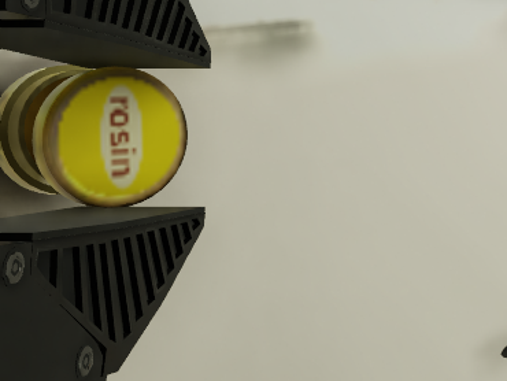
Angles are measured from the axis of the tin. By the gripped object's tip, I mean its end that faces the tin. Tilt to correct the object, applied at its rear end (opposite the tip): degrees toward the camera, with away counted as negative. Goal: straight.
-4°
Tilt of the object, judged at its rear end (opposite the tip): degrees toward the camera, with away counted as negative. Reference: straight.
4°
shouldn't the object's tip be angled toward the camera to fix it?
yes
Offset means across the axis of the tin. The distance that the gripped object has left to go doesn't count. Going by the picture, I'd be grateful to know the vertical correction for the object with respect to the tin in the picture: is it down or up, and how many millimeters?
Up, 2.2 mm
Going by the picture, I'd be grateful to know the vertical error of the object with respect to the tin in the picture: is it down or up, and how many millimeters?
Down, 2.2 mm
